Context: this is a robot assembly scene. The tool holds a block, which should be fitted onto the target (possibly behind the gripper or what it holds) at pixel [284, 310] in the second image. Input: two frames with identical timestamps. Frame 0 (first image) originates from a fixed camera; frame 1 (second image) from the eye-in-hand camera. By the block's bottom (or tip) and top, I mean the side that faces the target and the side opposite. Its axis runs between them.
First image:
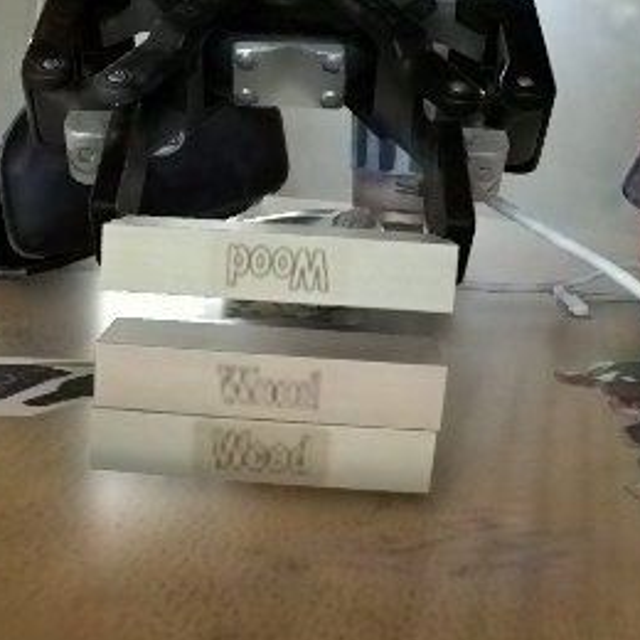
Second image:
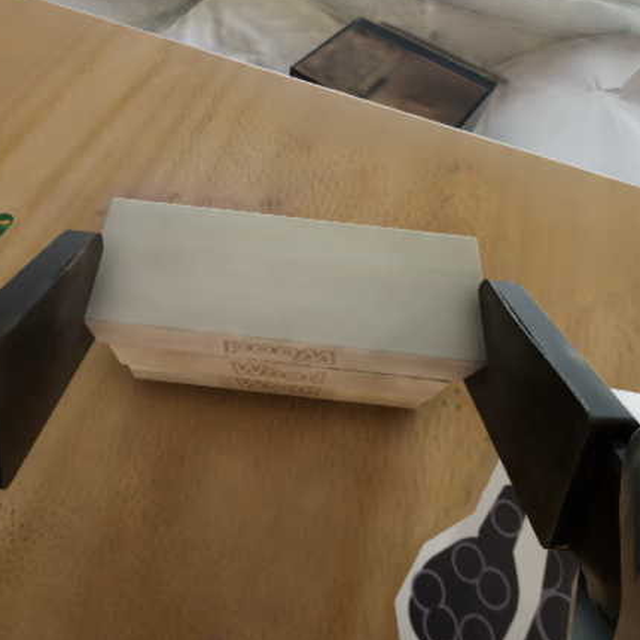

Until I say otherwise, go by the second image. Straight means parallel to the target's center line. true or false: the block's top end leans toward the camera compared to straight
true

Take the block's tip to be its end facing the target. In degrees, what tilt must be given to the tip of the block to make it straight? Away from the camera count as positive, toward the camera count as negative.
-3.7°

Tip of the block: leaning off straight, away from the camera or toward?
Away

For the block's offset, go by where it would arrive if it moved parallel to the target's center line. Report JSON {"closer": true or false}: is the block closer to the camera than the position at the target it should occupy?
{"closer": true}

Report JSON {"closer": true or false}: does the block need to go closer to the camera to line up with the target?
{"closer": false}
